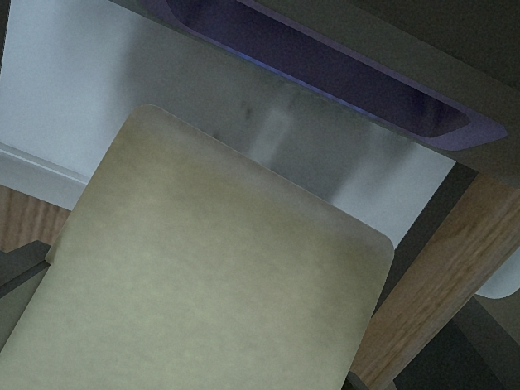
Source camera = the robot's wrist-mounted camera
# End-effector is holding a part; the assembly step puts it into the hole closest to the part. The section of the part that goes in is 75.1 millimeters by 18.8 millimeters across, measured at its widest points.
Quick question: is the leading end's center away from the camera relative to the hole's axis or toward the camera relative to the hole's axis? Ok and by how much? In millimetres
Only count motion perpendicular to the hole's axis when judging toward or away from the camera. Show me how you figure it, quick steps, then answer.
Leading end at (280, 181), hole at (317, 68)
Gap along the axis ≈ 27.8 mm
Pushed straight in, it lands at (321, 80)
Its miss has a component of 10.0 px away from the camera
Scale that way ≈ 1.7 px/mm
Offset = 10.0 / 1.7 = 5.9 mm
=> 5.9 mm away
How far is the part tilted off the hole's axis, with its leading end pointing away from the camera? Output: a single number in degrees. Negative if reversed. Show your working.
If it were straight, the part would be seen about 86° from end-on
It's seen about 76° from end-on
Its rear end leans 86 - 76 = 10° toward the camera, so its leading end points away from the camera
=> +10
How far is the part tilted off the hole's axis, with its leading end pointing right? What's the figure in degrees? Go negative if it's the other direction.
+4
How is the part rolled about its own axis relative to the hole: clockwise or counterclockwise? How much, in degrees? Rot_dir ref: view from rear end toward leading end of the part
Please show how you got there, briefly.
Across its leading end, its midline runs from (148, 107) to (388, 241)
Matched to the hole, that would run from (150, 111) to (396, 242)
So it's rolled about 5° clockwise
=> 5° clockwise
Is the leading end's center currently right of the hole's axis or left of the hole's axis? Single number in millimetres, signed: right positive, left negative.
+1.9
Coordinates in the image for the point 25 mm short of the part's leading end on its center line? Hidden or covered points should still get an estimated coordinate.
(237, 271)
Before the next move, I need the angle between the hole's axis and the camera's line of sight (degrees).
66
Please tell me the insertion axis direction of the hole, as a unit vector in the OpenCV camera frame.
[0.37, -0.93, 0.00]
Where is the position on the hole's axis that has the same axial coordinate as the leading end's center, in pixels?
(274, 176)
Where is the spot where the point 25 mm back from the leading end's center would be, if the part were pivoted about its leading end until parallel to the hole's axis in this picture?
(244, 271)
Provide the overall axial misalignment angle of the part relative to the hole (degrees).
11
